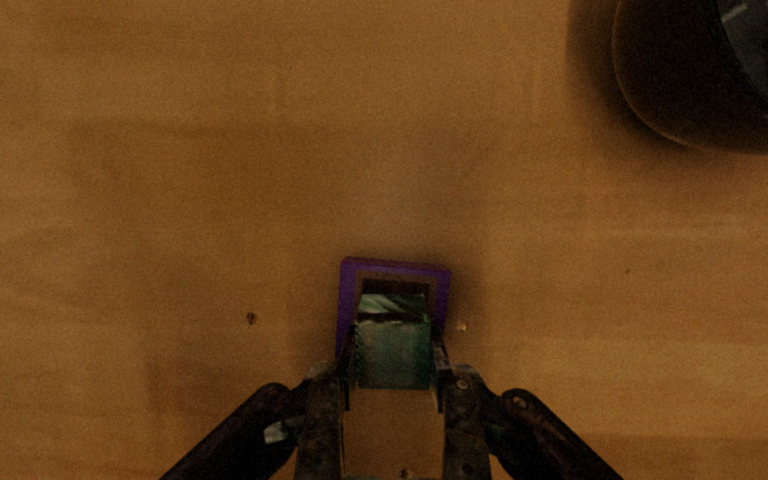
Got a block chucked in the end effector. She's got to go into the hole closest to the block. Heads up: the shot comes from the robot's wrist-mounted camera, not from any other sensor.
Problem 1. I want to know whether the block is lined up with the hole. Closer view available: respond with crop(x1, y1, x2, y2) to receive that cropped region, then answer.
crop(320, 250, 470, 400)
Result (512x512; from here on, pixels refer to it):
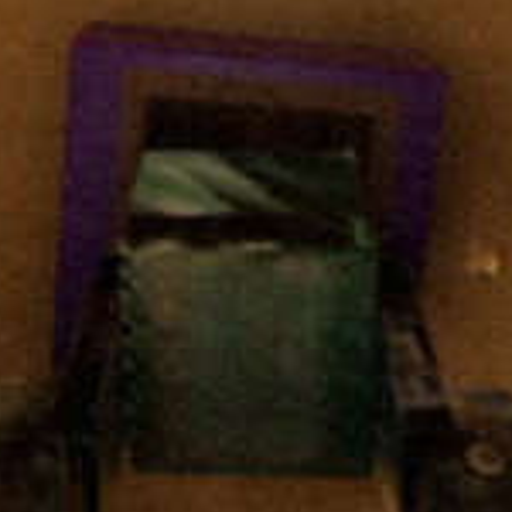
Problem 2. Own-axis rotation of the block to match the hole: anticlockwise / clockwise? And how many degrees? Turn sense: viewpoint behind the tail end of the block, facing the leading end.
clockwise, 5.8°
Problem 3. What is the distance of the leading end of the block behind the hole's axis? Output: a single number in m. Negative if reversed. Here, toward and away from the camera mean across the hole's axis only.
+0.0025
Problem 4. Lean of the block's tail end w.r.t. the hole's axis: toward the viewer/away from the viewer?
away
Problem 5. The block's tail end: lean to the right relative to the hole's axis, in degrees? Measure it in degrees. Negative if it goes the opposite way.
-1.8
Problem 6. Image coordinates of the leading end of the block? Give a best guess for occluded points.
[252, 249]
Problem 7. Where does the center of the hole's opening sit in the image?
[251, 223]
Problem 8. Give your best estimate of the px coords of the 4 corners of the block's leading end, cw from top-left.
[144, 149], [357, 149], [353, 344], [154, 341]
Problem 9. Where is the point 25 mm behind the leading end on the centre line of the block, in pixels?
[251, 347]
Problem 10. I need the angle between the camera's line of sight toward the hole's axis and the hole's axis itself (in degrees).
24.6°
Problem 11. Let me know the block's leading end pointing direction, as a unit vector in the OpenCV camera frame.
[0.05, -0.23, 0.97]
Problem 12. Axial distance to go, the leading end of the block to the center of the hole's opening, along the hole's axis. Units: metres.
0.0051 m
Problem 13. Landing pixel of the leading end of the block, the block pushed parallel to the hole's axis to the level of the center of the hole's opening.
[251, 236]
